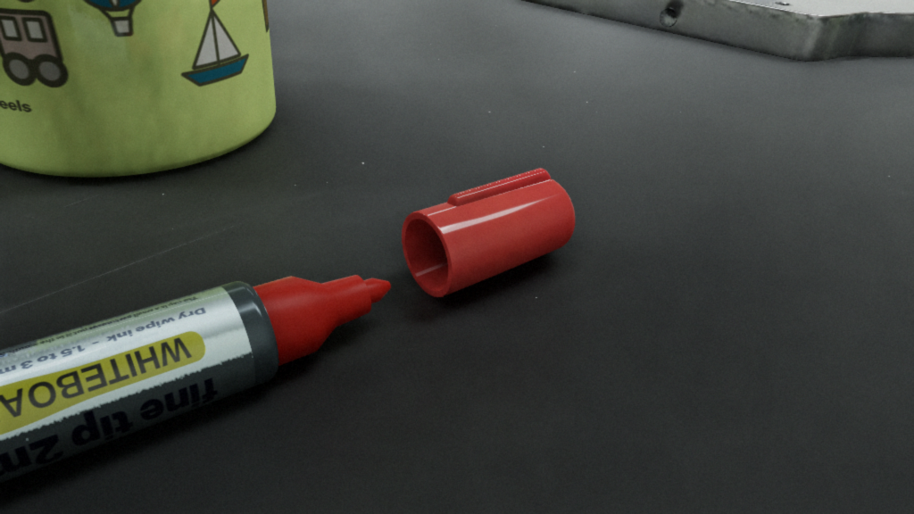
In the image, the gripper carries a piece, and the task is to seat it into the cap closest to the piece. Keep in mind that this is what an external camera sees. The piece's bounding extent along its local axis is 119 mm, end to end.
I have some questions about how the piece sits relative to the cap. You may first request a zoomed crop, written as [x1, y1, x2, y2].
[220, 110, 550, 440]
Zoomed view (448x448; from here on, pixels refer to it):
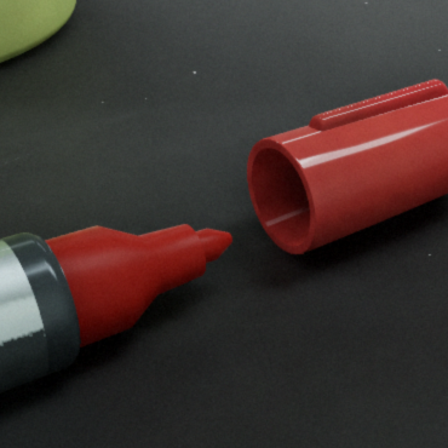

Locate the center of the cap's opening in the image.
[279, 197]

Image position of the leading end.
[231, 237]

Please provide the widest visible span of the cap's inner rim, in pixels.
102

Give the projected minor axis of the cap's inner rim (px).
50

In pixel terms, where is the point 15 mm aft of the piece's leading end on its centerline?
[134, 269]

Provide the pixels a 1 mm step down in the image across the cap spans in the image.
6.8

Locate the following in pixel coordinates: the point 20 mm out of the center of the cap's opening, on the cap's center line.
[158, 240]

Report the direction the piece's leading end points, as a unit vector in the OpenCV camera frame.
[0.80, -0.27, 0.53]

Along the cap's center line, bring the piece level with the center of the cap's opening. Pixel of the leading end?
[287, 216]

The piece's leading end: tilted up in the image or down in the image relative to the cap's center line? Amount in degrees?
1 degree down
